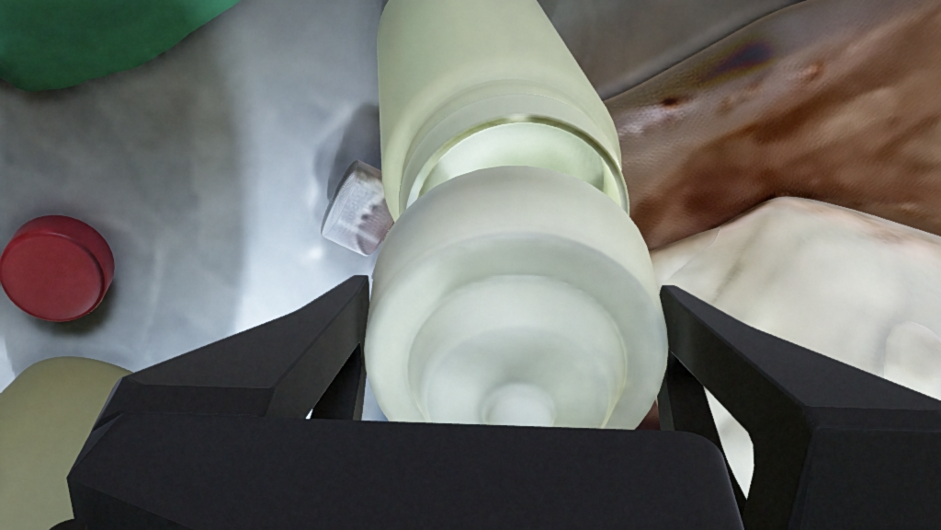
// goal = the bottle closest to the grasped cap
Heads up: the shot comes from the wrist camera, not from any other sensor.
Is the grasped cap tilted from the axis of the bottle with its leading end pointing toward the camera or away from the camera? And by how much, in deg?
toward, 1°

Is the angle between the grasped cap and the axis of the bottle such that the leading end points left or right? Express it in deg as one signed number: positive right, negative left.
+7

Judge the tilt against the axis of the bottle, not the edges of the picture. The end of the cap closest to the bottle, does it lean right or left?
It leans right.

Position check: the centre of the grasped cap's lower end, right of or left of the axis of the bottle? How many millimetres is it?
left, 5 mm

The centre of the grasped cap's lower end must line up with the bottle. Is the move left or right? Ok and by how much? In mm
right, 5 mm

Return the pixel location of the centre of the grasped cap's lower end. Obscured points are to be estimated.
(512, 292)

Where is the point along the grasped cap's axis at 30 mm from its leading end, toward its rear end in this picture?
(516, 386)

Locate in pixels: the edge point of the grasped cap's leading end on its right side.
(651, 261)

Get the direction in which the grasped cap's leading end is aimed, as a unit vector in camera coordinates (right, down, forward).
[0.01, -0.51, 0.86]

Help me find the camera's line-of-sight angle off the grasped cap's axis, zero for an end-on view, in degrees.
32°

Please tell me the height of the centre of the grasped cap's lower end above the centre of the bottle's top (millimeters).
29 mm

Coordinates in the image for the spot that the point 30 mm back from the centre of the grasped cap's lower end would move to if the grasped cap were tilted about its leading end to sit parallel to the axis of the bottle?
(535, 378)

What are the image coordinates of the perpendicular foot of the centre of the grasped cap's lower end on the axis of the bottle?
(537, 285)

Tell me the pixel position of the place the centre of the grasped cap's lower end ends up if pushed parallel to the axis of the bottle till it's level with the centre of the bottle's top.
(495, 228)
